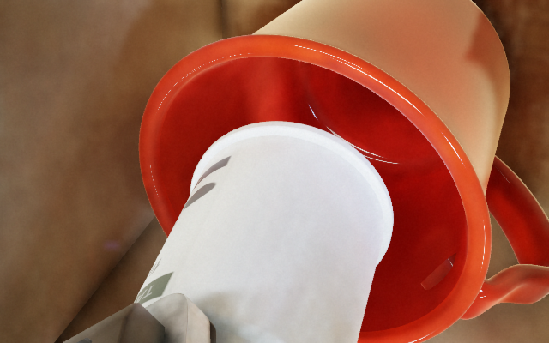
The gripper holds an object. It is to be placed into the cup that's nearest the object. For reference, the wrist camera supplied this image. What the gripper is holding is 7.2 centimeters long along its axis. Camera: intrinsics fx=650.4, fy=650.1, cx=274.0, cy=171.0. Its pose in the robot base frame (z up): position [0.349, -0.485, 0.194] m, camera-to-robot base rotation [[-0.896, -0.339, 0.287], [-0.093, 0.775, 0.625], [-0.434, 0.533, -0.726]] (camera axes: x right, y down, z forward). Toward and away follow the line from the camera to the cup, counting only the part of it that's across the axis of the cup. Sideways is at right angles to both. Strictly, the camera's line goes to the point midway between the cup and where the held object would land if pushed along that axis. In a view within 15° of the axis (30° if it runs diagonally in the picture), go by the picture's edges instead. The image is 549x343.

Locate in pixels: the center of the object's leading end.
(291, 207)

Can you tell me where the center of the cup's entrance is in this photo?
(294, 216)

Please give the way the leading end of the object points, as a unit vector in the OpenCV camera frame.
[0.25, -0.54, 0.80]

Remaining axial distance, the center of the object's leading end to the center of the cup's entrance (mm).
6 mm

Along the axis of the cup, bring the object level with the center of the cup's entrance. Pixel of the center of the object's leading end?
(302, 192)

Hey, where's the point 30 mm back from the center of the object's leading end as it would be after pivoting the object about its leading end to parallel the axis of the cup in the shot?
(226, 297)

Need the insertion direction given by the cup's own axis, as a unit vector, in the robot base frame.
[0.00, 0.00, -1.00]

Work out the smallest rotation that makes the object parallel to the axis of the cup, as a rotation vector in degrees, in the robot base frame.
[-3, 11, 0]

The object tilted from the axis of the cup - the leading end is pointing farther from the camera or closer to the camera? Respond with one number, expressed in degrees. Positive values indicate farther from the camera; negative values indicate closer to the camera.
+7

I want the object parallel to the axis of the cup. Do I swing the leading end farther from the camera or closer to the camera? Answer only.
Closer

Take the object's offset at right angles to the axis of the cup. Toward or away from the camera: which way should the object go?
Away from the camera

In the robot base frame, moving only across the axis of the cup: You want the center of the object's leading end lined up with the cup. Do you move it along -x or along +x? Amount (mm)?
+x, 1 mm
